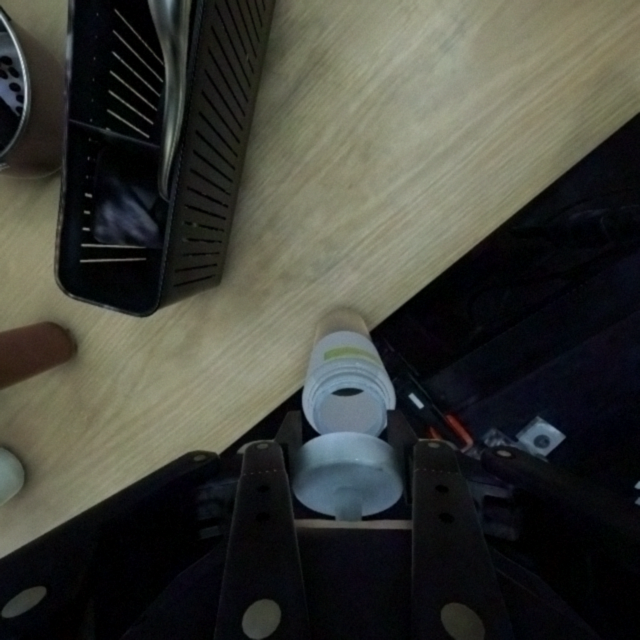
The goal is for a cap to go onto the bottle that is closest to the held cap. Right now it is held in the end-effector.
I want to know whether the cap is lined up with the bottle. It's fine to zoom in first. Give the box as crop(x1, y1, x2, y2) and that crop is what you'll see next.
crop(220, 320, 440, 540)
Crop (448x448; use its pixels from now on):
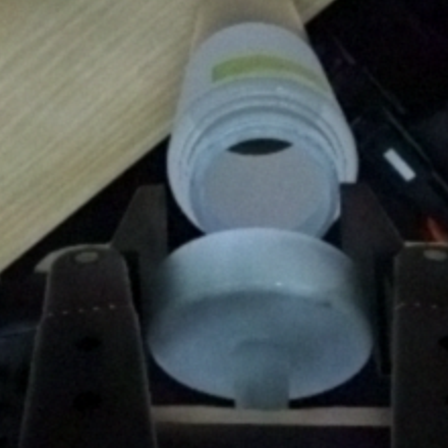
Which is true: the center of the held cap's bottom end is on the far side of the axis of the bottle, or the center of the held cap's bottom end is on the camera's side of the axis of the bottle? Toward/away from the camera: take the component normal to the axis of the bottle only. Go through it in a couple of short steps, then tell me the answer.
Leading end at (257, 292), bottle at (264, 198)
Gap along the axis ≈ 25.1 mm
Pushed straight on, it lands at (252, 215)
Its miss has a component of 16.5 px away from the camera
Scale that way ≈ 3.86 px/mm
Offset = 16.5 / 3.86 = 4.3 mm
Final answer: far side
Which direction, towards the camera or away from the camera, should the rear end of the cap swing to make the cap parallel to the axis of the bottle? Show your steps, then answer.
Leading end at (257, 292)
10 mm back along its center line: (259, 346)
If it were straight, that would be at (259, 333)
The difference has a component of 16.1 px away from the camera
At about 4.82 px/mm, that's 16.1 / 4.82 = 3.3 mm
Its rear end leans asin(3.3 / 10) = 19° that way, so its leading end points towards the camera
Final answer: towards
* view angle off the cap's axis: 59°
